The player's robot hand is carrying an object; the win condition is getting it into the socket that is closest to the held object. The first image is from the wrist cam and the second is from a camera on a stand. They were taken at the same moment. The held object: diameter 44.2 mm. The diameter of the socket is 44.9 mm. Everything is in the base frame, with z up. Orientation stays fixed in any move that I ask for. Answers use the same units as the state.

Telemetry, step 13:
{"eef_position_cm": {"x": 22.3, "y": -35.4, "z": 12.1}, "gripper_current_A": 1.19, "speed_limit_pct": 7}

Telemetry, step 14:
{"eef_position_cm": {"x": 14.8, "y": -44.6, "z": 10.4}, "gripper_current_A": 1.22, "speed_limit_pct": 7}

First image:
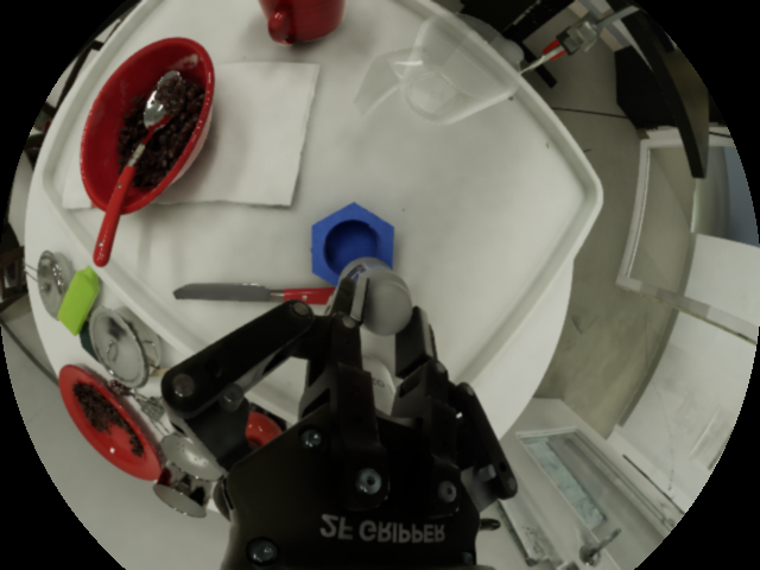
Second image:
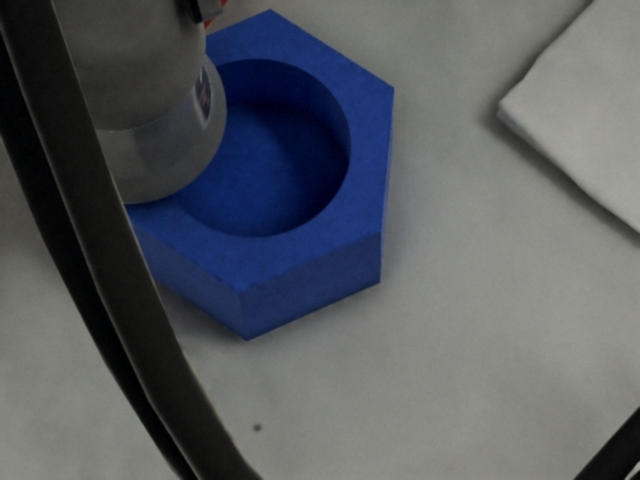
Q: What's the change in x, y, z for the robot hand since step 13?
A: {"x": -7.5, "y": -9.2, "z": -1.7}
